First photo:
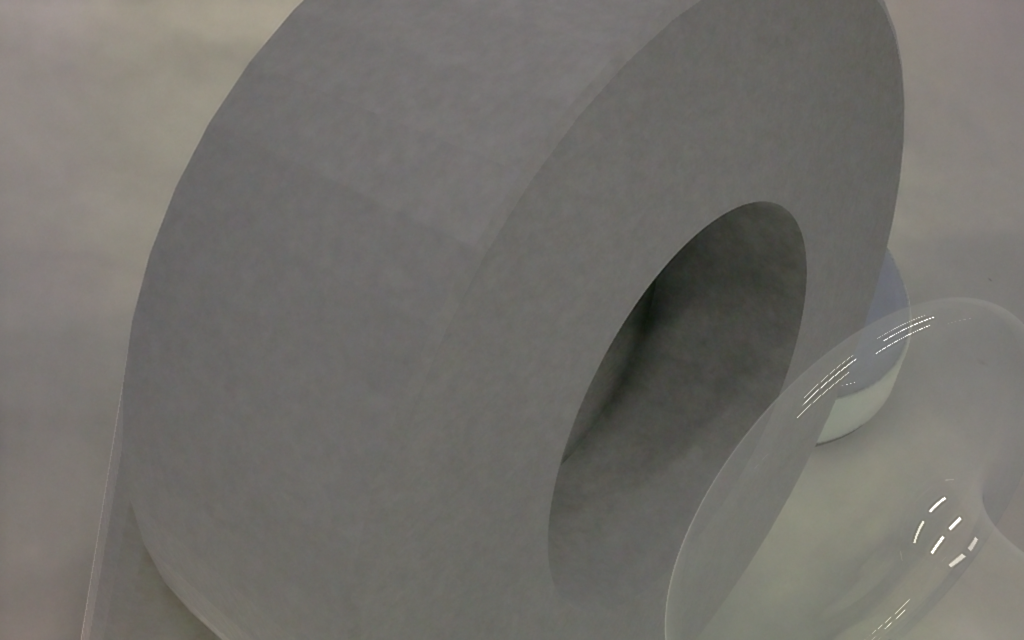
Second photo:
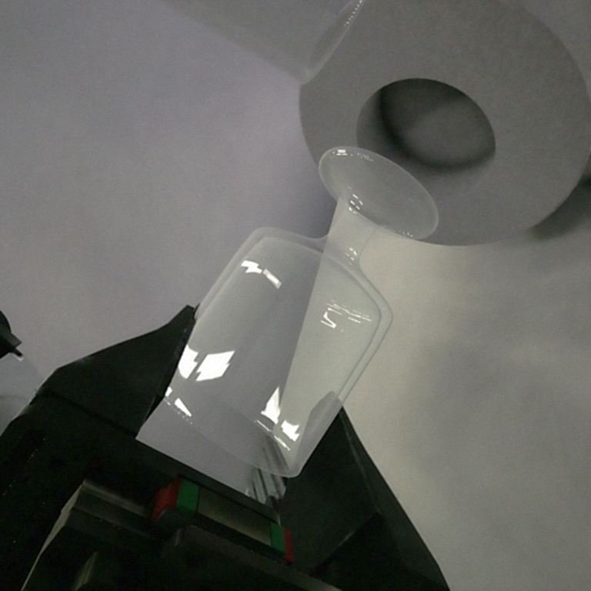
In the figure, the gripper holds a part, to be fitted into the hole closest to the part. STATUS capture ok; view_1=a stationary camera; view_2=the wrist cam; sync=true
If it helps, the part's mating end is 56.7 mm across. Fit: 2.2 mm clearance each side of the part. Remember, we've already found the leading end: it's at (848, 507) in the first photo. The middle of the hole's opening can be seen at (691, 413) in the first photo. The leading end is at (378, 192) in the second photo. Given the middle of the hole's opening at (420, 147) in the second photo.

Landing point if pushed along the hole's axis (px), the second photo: (402, 153)

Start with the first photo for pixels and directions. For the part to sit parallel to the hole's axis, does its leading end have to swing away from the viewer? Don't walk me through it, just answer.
No
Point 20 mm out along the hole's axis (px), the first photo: (823, 481)
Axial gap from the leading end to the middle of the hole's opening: 26.2 mm
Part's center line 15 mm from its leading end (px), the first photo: (953, 589)

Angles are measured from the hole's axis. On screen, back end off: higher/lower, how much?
Lower, 10°

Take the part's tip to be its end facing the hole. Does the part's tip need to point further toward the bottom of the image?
Yes
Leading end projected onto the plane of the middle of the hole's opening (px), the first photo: (662, 411)

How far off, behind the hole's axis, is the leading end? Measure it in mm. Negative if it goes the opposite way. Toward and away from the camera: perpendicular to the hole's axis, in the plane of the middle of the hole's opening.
-8.9
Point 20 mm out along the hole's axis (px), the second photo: (402, 177)

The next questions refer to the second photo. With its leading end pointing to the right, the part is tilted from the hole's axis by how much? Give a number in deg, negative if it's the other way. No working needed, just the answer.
2
